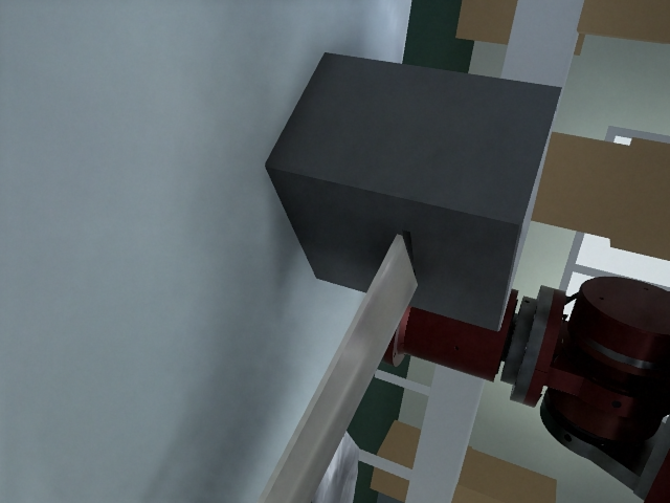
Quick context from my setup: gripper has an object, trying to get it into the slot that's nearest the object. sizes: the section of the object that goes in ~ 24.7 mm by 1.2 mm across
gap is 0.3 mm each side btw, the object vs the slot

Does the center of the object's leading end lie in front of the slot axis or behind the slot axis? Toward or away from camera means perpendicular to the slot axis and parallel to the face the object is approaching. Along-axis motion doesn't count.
In front
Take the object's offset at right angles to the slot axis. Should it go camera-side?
No.
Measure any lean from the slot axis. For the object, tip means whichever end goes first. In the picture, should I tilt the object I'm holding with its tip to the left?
Yes
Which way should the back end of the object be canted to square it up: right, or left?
It should be canted right.
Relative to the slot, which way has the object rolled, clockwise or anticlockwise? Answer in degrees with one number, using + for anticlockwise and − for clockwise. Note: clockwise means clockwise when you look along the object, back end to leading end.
4
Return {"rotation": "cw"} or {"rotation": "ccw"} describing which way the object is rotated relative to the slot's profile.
{"rotation": "ccw"}
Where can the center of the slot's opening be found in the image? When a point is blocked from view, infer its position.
(409, 258)
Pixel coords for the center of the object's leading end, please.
(409, 259)
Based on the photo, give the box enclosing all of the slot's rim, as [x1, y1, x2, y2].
[402, 229, 416, 283]
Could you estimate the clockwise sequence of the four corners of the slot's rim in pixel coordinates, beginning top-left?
(402, 229), (410, 231), (416, 283), (409, 281)
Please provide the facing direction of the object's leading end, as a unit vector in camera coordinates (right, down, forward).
[0.46, -0.81, 0.37]
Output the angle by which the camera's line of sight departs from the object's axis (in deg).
66
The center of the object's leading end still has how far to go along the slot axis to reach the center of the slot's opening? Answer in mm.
1.1 mm
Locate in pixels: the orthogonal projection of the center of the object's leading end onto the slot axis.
(408, 262)
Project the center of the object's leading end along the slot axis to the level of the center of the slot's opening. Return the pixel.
(410, 255)
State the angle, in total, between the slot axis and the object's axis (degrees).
6
